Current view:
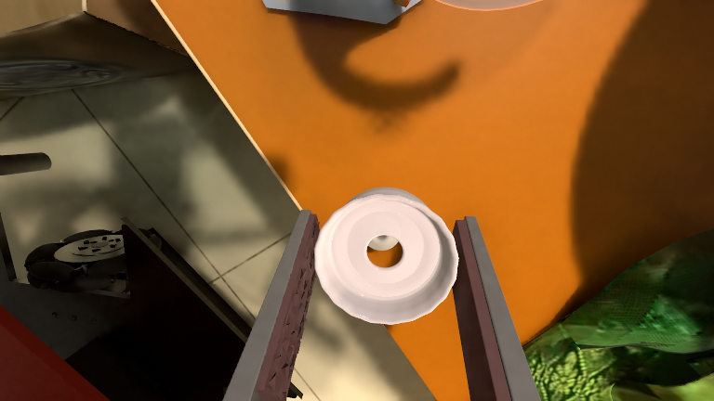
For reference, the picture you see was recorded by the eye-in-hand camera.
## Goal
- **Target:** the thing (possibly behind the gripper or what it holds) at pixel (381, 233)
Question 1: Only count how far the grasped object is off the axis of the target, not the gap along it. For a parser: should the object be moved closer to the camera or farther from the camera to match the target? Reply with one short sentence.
It should be moved farther from the camera.

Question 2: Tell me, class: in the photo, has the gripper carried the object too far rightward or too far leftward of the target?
It has carried it too far rightward.

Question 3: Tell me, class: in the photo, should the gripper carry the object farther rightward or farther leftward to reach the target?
It should carry it farther leftward.
